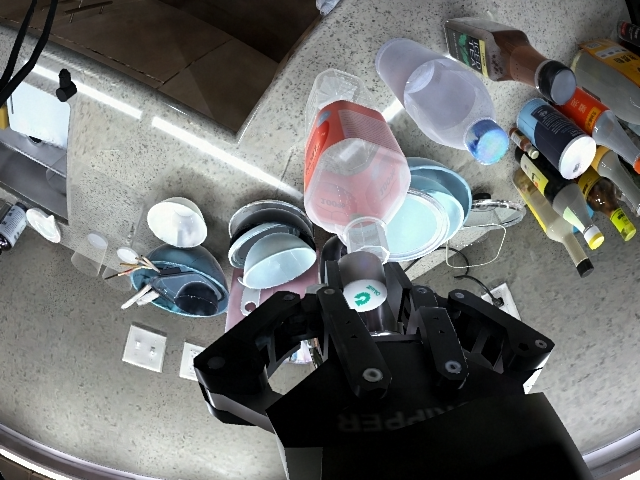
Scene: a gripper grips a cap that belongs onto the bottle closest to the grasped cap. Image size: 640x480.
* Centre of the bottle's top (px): x=369, y=258
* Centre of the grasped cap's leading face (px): x=358, y=270
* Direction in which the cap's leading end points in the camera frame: [0.00, -0.59, 0.81]
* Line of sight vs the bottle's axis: 54 degrees
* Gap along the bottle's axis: 6.6 mm
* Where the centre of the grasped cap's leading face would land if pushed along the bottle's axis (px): x=357, y=262
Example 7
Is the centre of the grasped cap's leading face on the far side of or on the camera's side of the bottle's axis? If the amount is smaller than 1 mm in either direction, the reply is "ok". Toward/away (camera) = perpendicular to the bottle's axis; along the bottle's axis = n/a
Far side
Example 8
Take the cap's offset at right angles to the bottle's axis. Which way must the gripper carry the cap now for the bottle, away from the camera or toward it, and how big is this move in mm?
Toward the camera, 2.4 mm.
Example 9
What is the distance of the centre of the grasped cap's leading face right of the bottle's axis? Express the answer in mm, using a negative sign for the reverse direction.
-8.3
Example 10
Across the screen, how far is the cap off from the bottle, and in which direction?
8.3 mm to the left
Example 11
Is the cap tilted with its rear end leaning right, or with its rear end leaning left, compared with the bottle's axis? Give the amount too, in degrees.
Right, 1 degree
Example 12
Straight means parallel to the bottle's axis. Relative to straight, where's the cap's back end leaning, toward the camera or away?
It's leaning toward the camera.
